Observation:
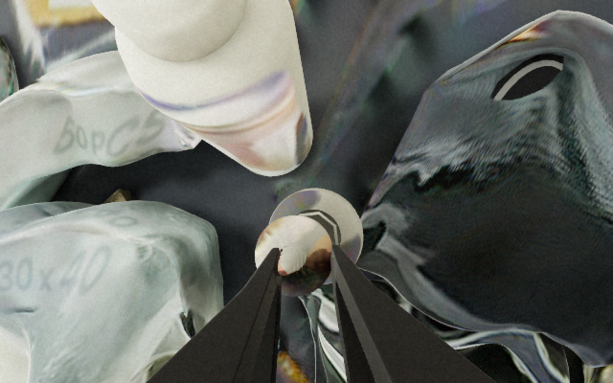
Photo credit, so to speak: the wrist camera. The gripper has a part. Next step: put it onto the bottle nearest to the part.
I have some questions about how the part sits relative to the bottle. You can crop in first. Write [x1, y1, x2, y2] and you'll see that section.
[240, 160, 380, 300]
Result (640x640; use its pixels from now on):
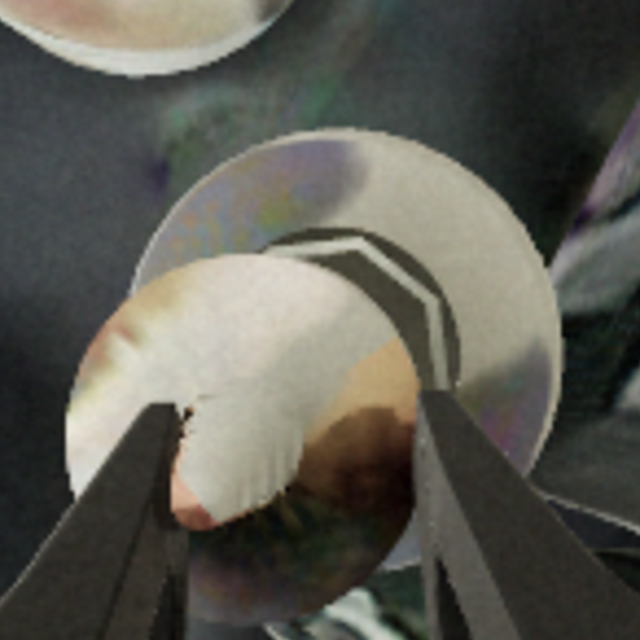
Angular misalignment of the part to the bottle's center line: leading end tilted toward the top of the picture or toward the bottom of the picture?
Up
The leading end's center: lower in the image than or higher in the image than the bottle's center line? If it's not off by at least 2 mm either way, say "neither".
Lower
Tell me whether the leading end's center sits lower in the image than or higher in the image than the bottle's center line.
Lower
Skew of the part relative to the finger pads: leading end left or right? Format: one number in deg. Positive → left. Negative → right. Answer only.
-5
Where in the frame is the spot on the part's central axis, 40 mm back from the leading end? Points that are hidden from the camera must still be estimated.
(201, 497)
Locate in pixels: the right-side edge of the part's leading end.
(423, 419)
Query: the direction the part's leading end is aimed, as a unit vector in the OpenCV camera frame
[0.07, 0.09, 0.99]
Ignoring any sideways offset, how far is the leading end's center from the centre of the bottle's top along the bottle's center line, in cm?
Hard to tell from nearly end-on: probably 1.00 to 2.50 cm. A look from the side would settle it.
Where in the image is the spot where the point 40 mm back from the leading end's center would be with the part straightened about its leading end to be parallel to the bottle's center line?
(197, 481)
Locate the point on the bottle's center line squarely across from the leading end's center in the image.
(319, 369)
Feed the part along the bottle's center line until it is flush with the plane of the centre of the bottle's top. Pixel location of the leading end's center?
(270, 405)
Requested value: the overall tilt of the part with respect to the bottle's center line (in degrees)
2 degrees
